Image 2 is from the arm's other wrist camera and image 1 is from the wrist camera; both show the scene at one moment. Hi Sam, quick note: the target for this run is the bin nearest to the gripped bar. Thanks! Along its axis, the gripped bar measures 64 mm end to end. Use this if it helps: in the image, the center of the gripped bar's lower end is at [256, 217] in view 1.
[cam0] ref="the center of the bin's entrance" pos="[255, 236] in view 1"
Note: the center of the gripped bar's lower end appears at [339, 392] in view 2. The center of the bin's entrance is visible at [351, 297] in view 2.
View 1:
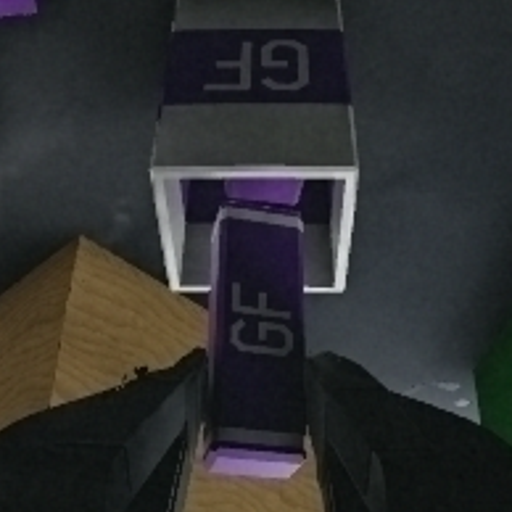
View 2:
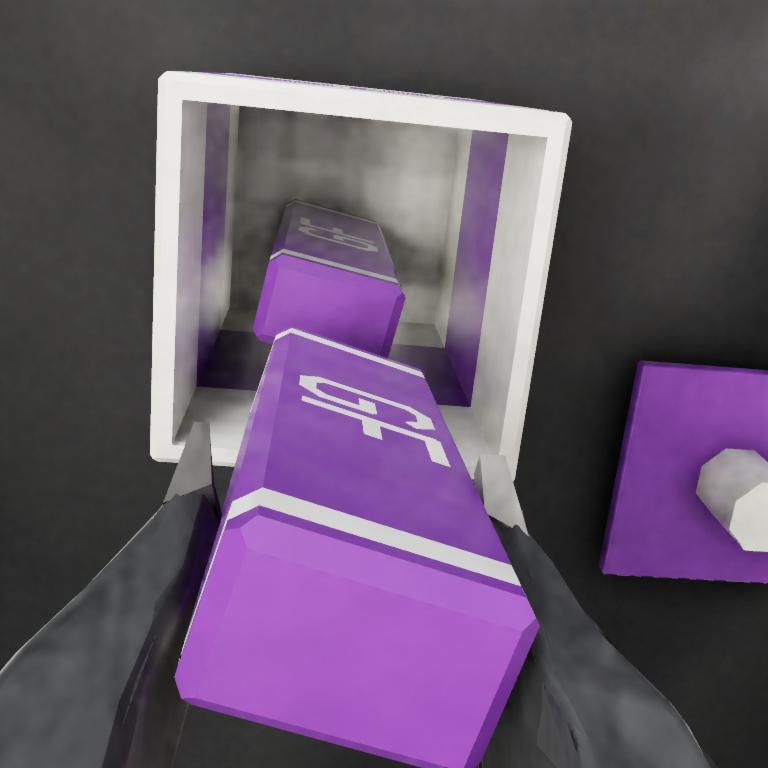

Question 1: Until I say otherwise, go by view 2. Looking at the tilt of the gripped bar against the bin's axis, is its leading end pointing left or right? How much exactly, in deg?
1° left

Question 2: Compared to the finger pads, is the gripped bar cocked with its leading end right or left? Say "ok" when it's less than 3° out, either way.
ok

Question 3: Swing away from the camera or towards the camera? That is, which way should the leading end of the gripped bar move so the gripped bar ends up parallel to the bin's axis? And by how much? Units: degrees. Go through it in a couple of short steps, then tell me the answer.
If it were straight, the gripped bar would be seen about 19° from end-on
It's seen about 15° from end-on
Its rear end leans 19 - 15 = 4° towards the camera, so its leading end points away from the camera
Final answer: 4° towards

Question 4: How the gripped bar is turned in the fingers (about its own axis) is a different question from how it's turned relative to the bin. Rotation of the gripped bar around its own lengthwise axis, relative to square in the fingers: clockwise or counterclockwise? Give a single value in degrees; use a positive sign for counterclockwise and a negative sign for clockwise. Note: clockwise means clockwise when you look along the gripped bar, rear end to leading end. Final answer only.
-14

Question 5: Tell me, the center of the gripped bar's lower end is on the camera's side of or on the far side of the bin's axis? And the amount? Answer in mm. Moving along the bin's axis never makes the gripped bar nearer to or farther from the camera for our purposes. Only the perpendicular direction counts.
11.4 mm to the far side
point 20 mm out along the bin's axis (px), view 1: [254, 299]
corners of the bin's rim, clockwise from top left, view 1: [162, 178], [346, 177], [334, 287], [179, 287]
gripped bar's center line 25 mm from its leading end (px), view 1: [255, 305]
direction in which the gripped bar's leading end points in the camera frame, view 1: [0.02, -0.87, 0.50]
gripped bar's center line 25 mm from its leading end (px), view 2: [344, 454]
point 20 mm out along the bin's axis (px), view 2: [356, 340]
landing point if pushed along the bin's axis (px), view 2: [339, 383]
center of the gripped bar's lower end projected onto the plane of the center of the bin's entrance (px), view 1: [257, 206]
